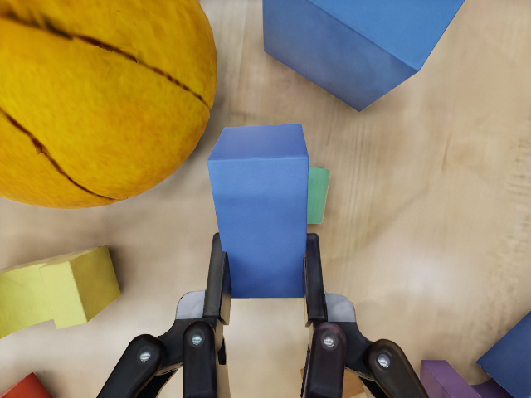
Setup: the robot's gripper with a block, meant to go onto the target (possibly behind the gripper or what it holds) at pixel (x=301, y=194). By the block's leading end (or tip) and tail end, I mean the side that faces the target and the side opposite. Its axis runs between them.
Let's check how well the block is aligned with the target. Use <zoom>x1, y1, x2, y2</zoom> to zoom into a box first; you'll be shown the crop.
<zoom>170, 110, 390, 330</zoom>
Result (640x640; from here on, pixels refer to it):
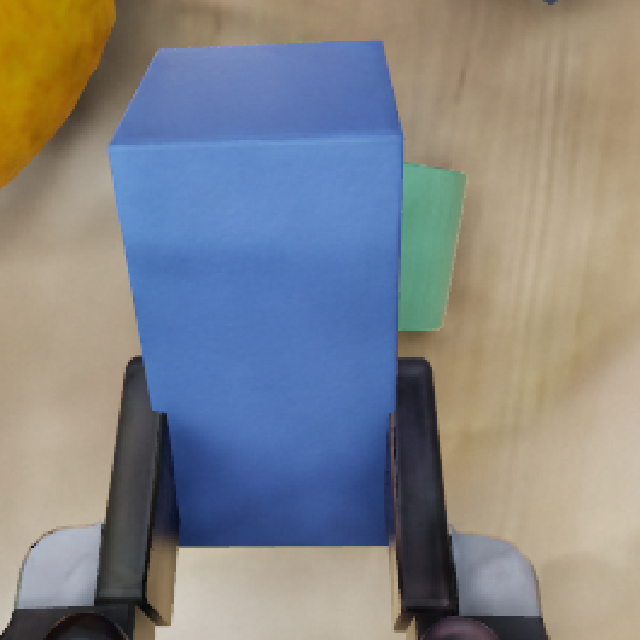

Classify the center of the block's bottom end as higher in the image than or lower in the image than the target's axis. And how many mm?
Higher, 1.9 mm

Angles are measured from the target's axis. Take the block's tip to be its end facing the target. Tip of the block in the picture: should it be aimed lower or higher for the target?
lower

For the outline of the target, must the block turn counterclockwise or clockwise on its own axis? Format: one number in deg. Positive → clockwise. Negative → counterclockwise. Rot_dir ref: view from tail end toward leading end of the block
10

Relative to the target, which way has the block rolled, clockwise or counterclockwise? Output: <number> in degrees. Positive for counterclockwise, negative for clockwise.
10

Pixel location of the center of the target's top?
(381, 244)

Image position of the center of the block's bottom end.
(281, 242)

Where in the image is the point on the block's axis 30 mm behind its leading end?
(274, 343)

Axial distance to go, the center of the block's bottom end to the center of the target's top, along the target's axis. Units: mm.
Unclear when looking along the axis: probably 9 to 27 mm. A look from the side would help.

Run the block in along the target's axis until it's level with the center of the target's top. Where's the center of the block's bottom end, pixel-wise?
(281, 235)

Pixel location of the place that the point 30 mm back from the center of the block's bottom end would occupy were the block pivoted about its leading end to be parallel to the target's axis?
(279, 256)
